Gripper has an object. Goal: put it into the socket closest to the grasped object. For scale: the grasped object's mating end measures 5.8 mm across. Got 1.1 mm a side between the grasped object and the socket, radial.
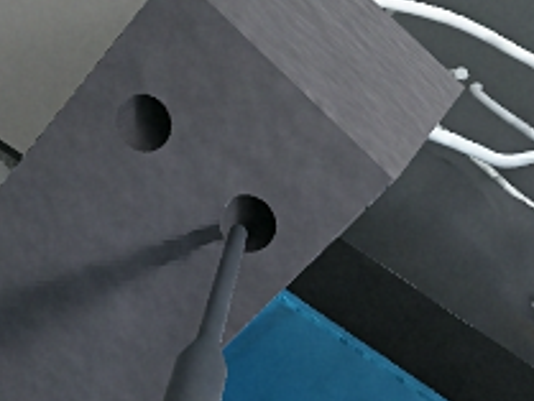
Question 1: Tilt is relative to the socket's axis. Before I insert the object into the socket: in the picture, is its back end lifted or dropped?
Dropped

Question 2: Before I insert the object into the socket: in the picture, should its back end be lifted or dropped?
Lifted

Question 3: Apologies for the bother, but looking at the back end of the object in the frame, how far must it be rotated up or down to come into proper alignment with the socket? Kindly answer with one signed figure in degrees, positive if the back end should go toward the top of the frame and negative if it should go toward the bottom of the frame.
+8°

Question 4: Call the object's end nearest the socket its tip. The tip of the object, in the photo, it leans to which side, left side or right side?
left

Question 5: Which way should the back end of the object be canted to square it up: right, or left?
It should be canted left.

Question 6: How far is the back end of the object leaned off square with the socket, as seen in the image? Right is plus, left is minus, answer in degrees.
11°
